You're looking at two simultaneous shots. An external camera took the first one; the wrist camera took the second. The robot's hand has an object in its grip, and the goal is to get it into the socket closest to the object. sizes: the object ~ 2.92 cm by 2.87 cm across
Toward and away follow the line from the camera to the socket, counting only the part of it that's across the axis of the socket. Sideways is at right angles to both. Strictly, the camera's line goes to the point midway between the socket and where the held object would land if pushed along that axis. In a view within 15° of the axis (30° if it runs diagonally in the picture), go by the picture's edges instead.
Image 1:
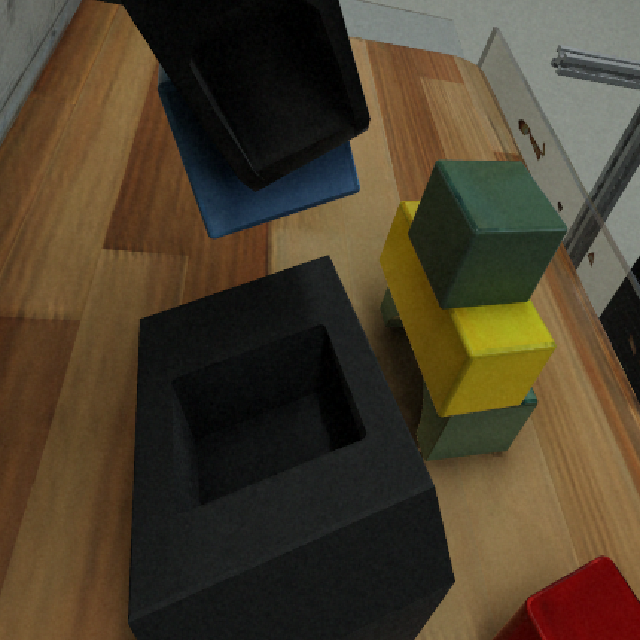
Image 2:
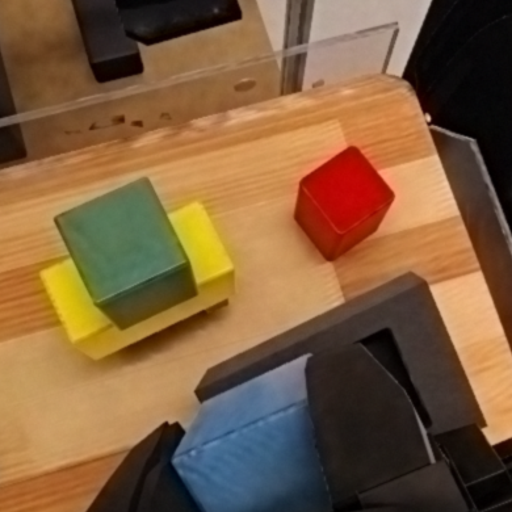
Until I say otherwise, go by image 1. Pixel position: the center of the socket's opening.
(261, 405)
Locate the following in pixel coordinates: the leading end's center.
(277, 186)
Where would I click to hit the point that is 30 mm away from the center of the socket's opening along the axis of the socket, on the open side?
(219, 281)
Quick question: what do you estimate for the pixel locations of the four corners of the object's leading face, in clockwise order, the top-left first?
(202, 180), (329, 142), (362, 194), (210, 243)
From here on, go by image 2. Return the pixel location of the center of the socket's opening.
(358, 400)
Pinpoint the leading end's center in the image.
(282, 428)
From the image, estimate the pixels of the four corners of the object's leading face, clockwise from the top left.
(200, 401), (312, 350), (363, 455), (255, 498)
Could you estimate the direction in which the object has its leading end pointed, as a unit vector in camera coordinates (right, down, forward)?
[0.09, -0.33, 0.94]
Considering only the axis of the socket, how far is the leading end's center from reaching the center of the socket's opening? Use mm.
36.7 mm
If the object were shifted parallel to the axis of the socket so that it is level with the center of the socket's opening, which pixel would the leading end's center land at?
(288, 380)
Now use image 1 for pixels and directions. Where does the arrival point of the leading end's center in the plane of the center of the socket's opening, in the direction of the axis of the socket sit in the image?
(316, 328)
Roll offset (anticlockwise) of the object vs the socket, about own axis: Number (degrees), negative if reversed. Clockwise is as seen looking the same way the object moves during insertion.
-1
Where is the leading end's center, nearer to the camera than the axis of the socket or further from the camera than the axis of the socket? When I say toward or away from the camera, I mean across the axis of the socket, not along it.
Further
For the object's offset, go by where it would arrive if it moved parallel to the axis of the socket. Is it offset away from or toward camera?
Away
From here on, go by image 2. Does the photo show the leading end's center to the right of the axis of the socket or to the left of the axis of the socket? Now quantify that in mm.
Left, 20.6 mm
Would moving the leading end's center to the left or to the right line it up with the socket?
Right
